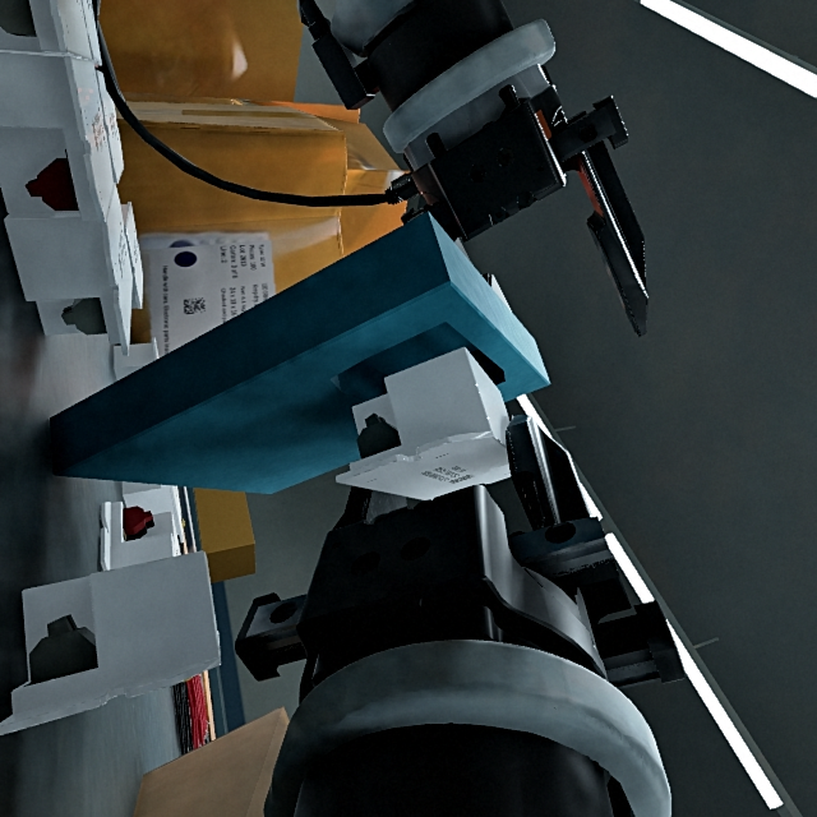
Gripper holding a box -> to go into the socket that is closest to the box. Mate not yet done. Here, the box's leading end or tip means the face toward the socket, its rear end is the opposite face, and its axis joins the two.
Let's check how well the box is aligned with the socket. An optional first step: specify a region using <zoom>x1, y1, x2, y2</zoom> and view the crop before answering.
<zoom>200, 240, 540, 580</zoom>
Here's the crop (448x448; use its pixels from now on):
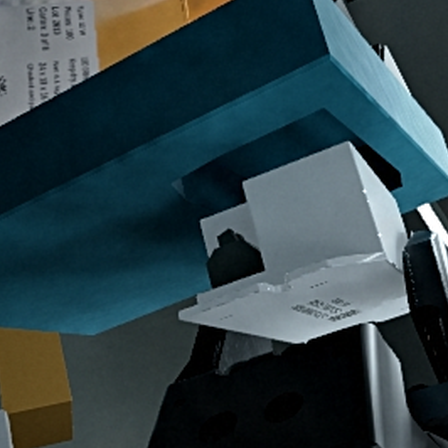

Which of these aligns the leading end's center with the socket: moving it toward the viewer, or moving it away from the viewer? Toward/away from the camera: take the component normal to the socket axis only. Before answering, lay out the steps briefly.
Leading end at [303, 208], socket at [298, 185]
Gap along the axis ≈ 3.8 mm
Pushed straight in, it lands at [299, 194]
Its miss has a component of 8.6 px away from the viewer
Scale that way ≈ 1.44 px/mm
Offset = 8.6 / 1.44 = 6.0 mm
Answer: toward

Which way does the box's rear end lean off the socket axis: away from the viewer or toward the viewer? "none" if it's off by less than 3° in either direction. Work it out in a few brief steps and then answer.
If it were straight, the box would be seen about 71° from end-on
It's seen about 72° from end-on
Its rear end leans 72 - 71 = 1° away from the viewer, so its leading end points toward the viewer
Answer: none

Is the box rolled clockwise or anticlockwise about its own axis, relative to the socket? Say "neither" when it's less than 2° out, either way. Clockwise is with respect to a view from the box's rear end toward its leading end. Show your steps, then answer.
Across its leading end, its midline runs from [231, 236] to [380, 179]
Matched to the socket, that would run from [234, 237] to [378, 177]
So it's rolled about 6° clockwise
Answer: clockwise

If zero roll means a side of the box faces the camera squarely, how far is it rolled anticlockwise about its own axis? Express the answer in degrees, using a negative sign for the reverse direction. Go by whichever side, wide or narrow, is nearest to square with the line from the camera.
13

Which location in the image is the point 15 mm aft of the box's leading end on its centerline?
[321, 266]

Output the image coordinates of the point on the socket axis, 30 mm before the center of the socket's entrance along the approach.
[333, 305]

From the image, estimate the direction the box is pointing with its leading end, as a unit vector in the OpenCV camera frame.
[-0.26, -0.92, 0.30]

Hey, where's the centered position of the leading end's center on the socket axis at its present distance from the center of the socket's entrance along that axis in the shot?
[303, 200]
